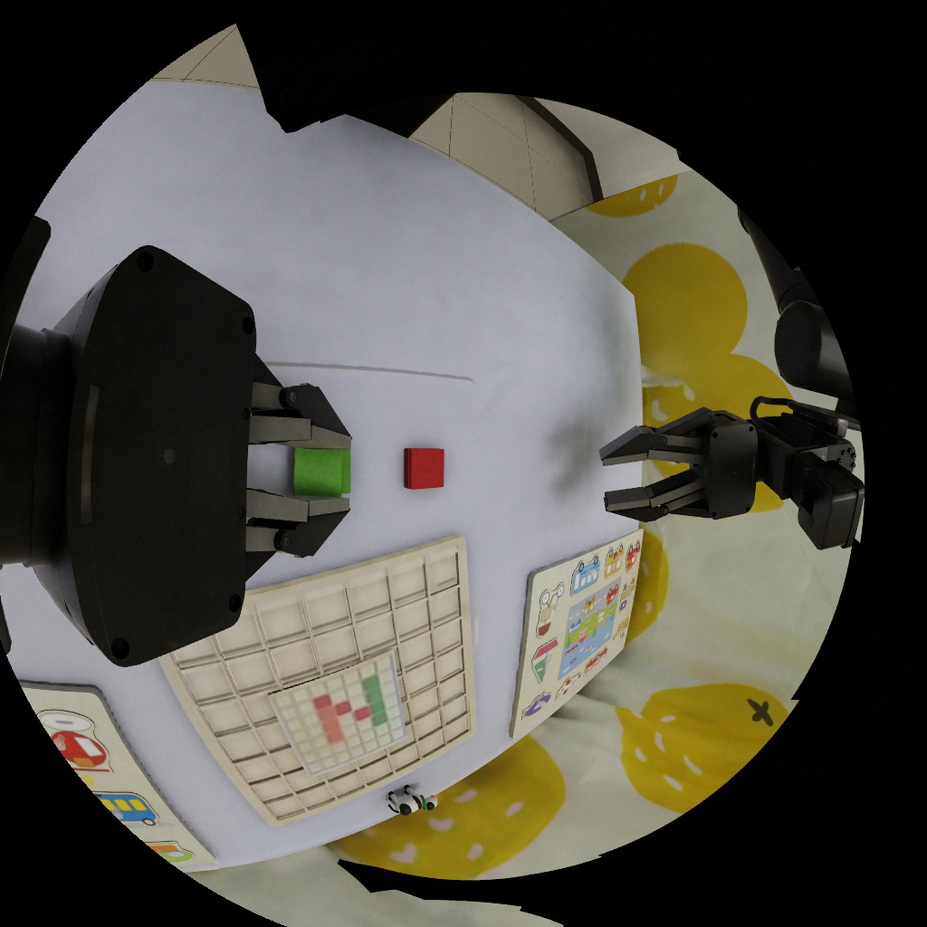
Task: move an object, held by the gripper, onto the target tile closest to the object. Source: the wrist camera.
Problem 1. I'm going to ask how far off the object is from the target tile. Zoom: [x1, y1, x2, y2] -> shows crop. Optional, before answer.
[210, 400, 360, 550]
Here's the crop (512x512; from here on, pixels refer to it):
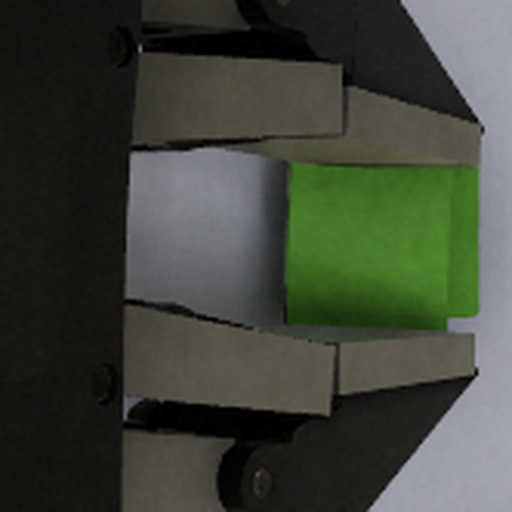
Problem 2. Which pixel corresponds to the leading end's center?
(366, 247)
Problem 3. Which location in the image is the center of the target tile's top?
(407, 241)
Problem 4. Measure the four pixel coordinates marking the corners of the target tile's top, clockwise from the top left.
(330, 159), (481, 160), (481, 317), (331, 326)
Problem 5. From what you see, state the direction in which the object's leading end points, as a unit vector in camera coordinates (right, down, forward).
[-0.56, 0.04, 0.83]
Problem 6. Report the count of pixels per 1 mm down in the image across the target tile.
6.2
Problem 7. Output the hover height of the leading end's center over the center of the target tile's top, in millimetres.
5.5
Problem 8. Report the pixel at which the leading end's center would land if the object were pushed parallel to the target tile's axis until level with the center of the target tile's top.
(356, 244)
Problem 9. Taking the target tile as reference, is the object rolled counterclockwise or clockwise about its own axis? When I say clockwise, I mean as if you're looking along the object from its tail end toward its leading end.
clockwise
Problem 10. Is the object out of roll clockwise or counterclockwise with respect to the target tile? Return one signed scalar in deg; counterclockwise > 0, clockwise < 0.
-4
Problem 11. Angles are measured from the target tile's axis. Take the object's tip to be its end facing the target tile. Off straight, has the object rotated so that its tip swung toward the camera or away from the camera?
Away from the camera
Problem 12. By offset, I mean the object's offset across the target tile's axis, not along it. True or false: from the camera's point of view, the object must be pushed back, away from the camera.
True
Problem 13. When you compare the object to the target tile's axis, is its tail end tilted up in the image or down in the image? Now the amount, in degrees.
3 deg up
